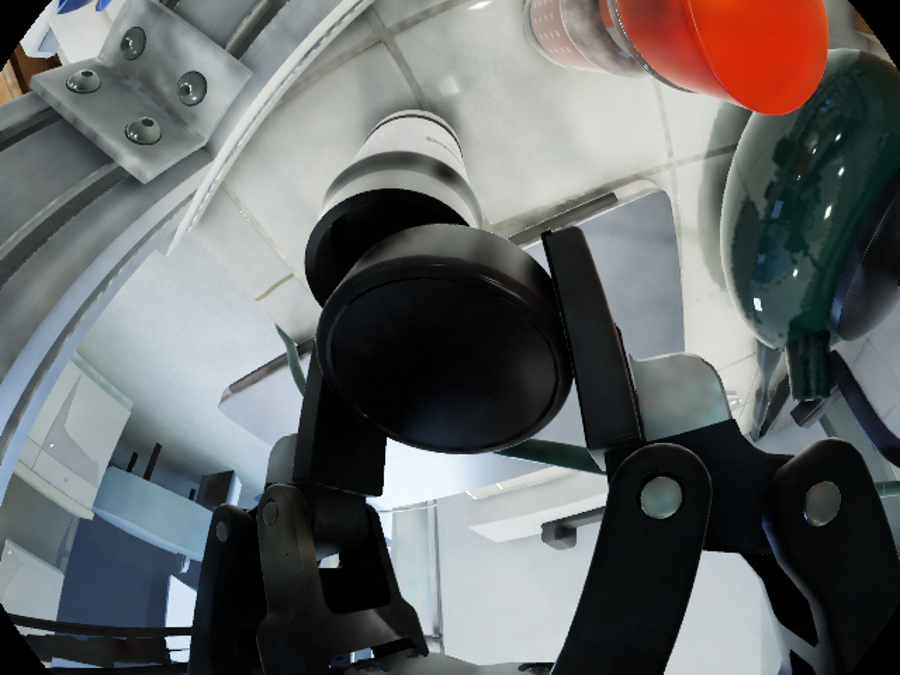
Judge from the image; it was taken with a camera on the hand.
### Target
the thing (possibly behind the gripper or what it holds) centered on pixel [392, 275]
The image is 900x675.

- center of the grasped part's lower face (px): (450, 332)
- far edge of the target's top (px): (394, 341)
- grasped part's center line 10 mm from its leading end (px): (441, 367)
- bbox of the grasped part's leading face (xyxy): [342, 222, 565, 408]
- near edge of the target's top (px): (392, 187)
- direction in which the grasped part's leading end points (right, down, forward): [0.15, -0.62, 0.77]
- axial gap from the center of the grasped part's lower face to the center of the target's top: 14 mm
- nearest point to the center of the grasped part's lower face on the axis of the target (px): (386, 316)
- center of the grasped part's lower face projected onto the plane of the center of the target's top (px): (447, 290)
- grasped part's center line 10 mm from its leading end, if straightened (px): (452, 371)

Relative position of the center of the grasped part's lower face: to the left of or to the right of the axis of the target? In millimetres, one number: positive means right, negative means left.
12

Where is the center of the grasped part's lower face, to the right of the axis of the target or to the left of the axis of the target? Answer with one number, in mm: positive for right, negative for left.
12

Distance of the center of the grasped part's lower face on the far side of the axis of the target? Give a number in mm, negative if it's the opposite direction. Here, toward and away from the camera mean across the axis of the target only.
4

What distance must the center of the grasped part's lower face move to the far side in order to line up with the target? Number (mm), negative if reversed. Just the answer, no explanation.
-4

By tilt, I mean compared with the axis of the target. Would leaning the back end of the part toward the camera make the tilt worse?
Yes

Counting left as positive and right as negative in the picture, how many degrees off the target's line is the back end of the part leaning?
11°

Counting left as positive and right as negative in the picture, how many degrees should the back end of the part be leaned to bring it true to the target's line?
-11°
